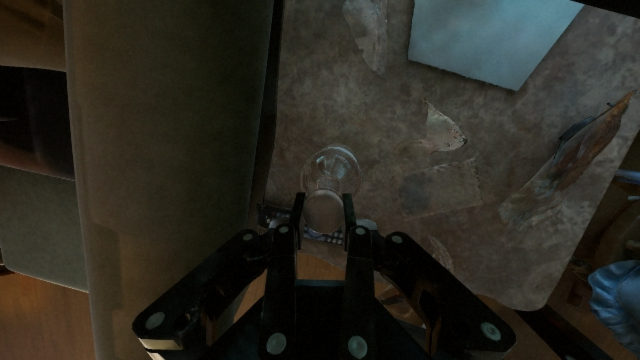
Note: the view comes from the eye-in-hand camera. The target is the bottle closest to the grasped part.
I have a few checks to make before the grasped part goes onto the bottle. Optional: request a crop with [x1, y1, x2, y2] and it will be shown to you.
[280, 150, 380, 250]
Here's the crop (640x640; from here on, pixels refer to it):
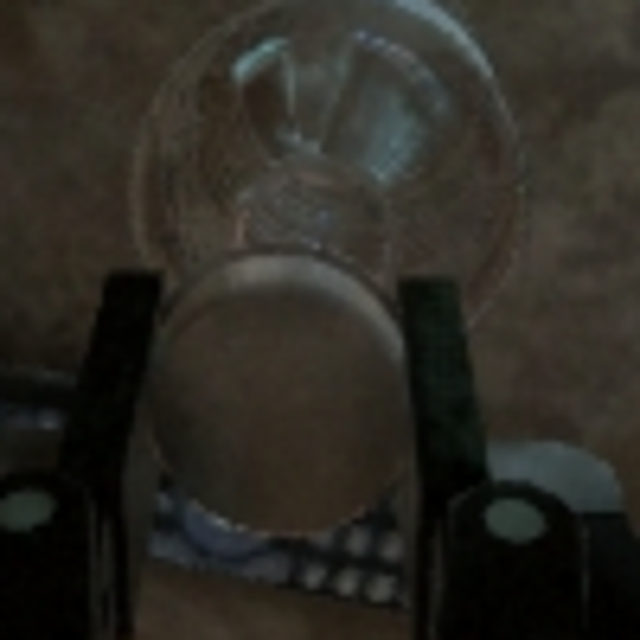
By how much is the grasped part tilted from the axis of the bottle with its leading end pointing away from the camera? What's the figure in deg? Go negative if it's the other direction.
+1.0
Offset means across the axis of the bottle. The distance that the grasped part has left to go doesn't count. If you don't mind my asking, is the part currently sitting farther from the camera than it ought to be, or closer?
farther
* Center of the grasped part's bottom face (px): [281, 368]
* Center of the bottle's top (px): [309, 259]
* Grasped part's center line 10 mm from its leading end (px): [273, 399]
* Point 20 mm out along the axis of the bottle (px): [298, 303]
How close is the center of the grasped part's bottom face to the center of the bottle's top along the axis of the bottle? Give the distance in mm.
Hard to tell from this far: roughly 22 to 41 mm. A closer look would help.
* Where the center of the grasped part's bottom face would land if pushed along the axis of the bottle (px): [301, 289]
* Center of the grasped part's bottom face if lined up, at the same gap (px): [291, 333]
